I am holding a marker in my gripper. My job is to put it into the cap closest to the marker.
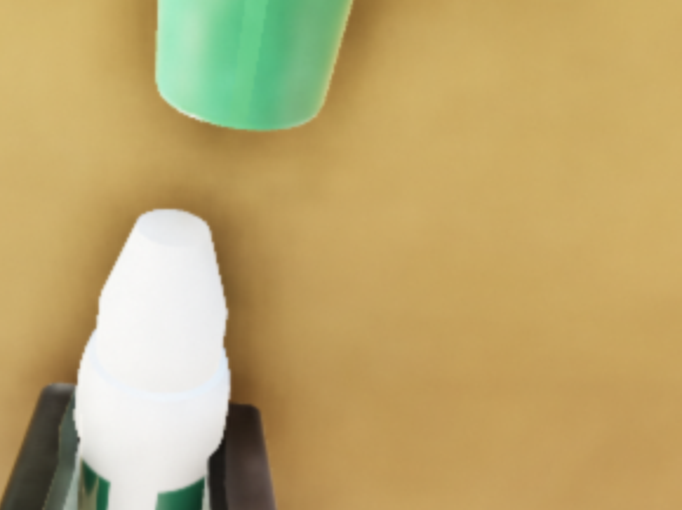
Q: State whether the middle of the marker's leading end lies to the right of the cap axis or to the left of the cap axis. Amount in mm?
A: 4.7 mm left
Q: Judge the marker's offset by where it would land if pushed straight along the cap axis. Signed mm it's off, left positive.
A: 4.7 mm
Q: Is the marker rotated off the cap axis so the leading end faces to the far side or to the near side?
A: Far side
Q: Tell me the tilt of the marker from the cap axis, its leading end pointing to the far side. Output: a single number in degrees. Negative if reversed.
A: 4
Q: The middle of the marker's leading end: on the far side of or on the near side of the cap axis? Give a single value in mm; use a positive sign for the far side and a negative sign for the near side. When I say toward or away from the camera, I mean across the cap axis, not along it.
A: 2.3
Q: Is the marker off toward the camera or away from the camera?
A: away from the camera
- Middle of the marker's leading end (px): (173, 227)
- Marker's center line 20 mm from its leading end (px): (154, 376)
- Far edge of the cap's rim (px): (240, 64)
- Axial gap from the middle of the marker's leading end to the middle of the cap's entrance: 18.0 mm
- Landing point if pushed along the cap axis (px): (192, 76)
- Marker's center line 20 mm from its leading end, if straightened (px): (155, 368)
